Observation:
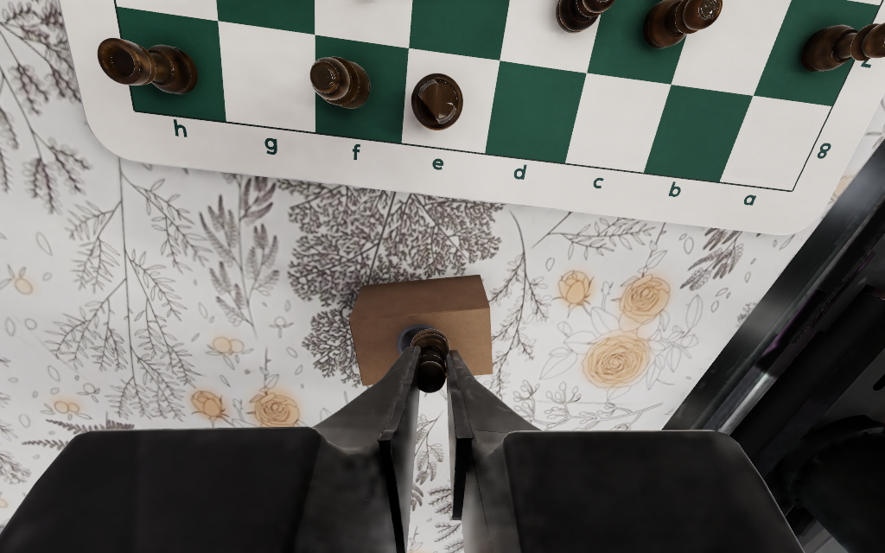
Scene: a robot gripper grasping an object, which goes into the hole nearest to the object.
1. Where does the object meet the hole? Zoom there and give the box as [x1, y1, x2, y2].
[350, 270, 490, 410]
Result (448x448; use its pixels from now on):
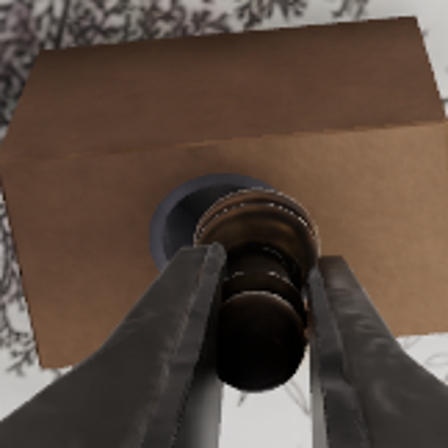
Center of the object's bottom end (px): [256, 245]
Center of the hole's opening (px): [224, 239]
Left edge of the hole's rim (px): [161, 238]
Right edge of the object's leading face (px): [319, 246]
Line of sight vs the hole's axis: 33.5°
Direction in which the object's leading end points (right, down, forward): [-0.03, -0.28, 0.96]
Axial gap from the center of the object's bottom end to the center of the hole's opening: 10.5 mm
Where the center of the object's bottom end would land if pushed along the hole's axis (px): [256, 202]
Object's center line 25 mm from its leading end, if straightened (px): [256, 372]
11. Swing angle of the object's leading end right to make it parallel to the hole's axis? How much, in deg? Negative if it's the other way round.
-0.4
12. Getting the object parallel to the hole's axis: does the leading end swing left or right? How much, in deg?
Left, 0.4°
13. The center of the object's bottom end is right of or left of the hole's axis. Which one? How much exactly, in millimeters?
Right, 4.3 mm
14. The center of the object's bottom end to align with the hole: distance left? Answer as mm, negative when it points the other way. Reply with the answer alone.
4.3
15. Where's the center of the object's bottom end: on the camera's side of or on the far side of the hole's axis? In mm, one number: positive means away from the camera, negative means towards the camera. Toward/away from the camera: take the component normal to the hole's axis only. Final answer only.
-6.1
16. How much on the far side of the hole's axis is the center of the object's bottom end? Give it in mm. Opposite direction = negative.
-6.1
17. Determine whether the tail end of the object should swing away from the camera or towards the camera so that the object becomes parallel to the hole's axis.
Away
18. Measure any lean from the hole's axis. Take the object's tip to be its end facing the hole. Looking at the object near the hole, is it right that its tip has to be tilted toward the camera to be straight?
Yes
